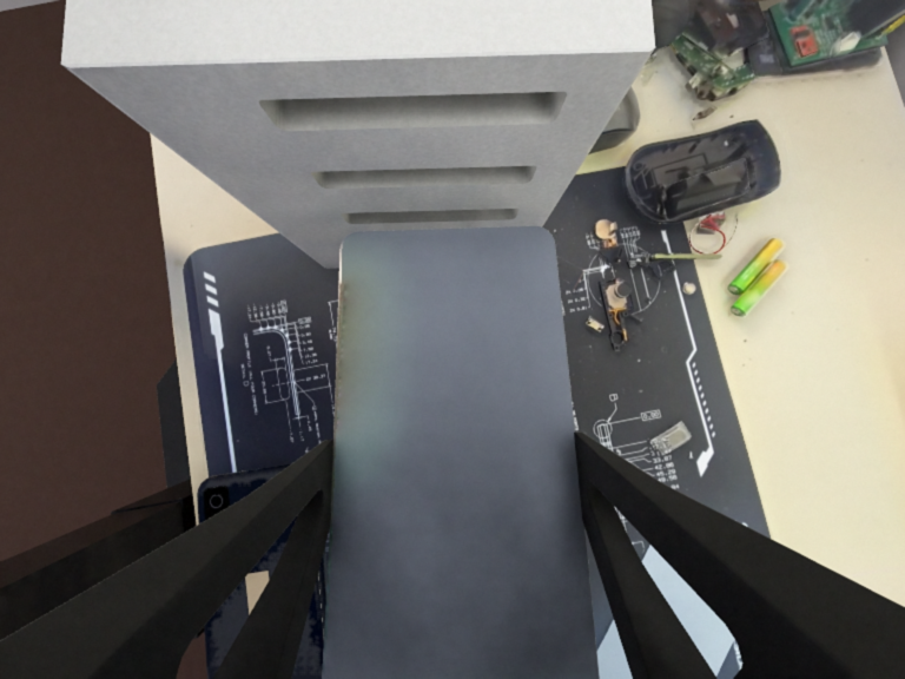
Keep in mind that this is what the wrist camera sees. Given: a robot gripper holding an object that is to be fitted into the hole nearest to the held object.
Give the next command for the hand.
Tilt the object's rear end 7° away from the camera, pivoting on its leading end. Move the object 8.0 mm left and 3.9 mm towards the camera. Then guide it straight in.
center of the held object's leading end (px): x=447, y=233
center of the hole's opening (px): x=424, y=177
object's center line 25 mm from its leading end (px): x=449, y=296
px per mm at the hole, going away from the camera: 1.6
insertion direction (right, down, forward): [-0.03, -1.00, 0.09]
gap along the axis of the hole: 19.4 mm
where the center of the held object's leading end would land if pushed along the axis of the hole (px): x=446, y=183
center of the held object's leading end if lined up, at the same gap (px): x=425, y=228
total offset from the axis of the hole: 8.9 mm
